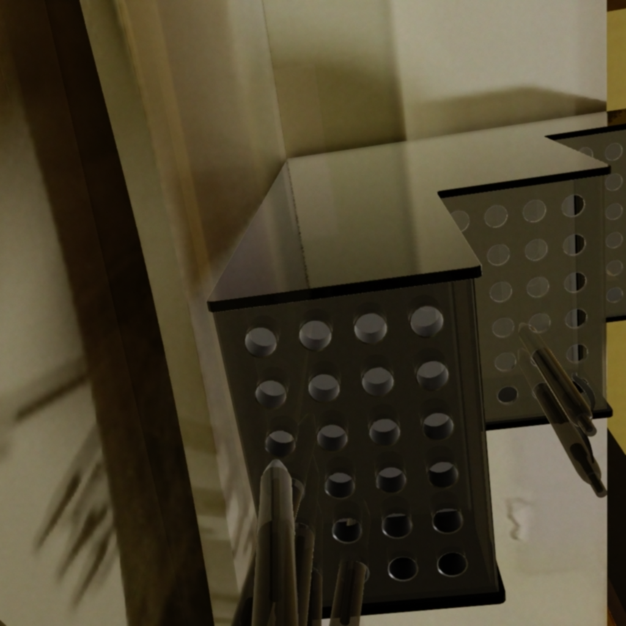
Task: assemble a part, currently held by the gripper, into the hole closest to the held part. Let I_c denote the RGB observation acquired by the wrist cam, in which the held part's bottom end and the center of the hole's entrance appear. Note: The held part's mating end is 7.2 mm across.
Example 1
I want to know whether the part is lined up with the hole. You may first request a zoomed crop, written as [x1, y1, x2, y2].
[200, 420, 340, 560]
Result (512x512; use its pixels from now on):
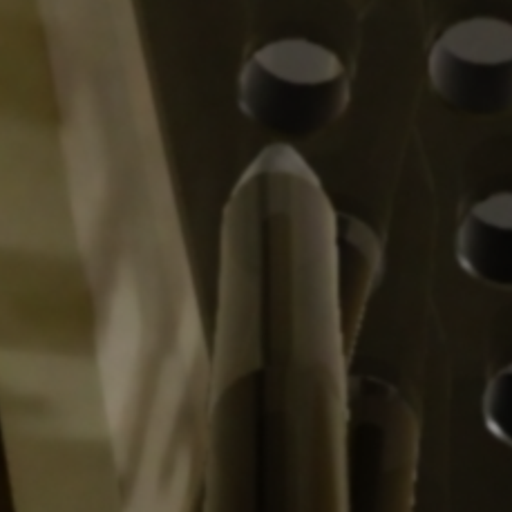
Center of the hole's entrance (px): (294, 88)
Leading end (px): (278, 157)

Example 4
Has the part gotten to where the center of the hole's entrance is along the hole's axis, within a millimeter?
No
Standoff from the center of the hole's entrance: 8.1 mm
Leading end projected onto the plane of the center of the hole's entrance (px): (287, 113)
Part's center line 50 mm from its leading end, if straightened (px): (207, 502)

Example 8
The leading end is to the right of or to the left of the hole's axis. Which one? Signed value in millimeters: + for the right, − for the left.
-0.2

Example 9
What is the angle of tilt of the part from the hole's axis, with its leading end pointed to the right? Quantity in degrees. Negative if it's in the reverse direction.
-4

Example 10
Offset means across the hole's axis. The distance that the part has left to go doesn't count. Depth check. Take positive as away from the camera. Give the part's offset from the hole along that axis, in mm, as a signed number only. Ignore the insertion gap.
+3.0

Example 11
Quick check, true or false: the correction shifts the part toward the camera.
True

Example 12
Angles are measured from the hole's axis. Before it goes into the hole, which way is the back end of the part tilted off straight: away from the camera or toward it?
The back end is tilted 12° toward the camera.

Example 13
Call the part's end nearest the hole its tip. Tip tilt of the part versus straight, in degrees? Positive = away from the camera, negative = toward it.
+12°
